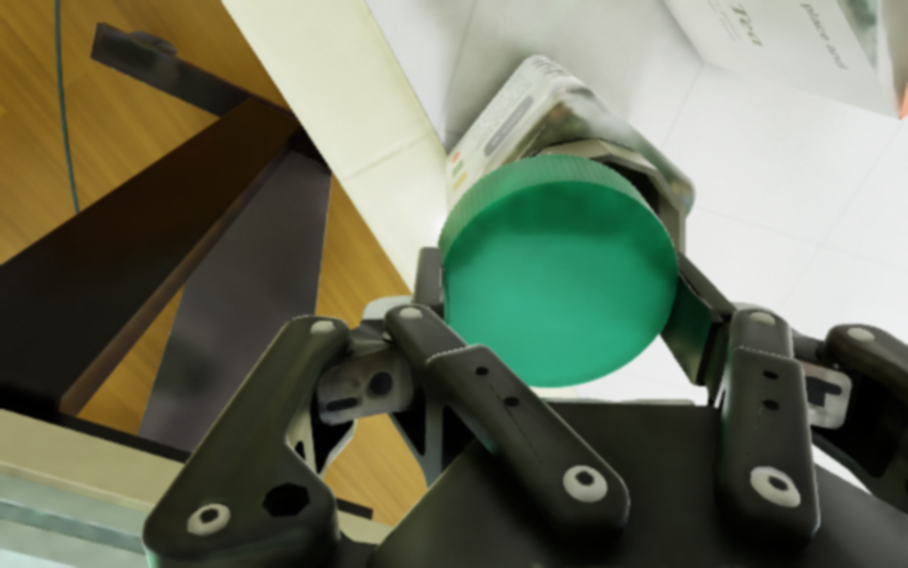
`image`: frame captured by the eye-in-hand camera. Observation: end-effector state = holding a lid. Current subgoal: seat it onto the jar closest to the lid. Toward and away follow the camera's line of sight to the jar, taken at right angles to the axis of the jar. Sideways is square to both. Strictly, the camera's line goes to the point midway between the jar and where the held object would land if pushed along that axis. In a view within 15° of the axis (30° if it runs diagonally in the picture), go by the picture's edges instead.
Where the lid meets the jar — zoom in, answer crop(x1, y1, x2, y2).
crop(320, 70, 790, 540)
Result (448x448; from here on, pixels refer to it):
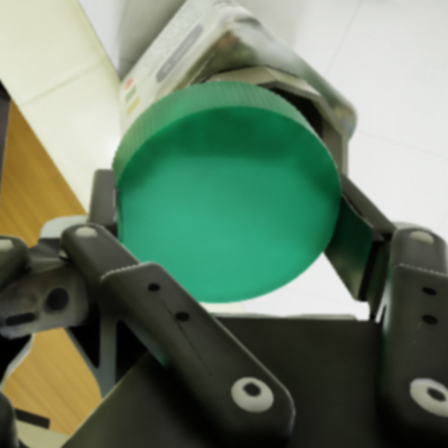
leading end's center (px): (214,182)
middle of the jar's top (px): (258,172)
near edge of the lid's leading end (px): (168,93)
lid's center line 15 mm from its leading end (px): (222,206)
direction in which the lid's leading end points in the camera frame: [-0.03, -0.50, 0.87]
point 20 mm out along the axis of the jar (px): (275,201)
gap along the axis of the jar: 4.7 mm
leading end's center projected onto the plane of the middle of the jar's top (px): (211,176)

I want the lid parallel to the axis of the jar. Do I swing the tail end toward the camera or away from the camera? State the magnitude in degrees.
1.0° toward

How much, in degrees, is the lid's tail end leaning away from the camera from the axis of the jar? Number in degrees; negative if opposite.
+1.0

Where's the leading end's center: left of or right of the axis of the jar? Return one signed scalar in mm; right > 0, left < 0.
-13.9
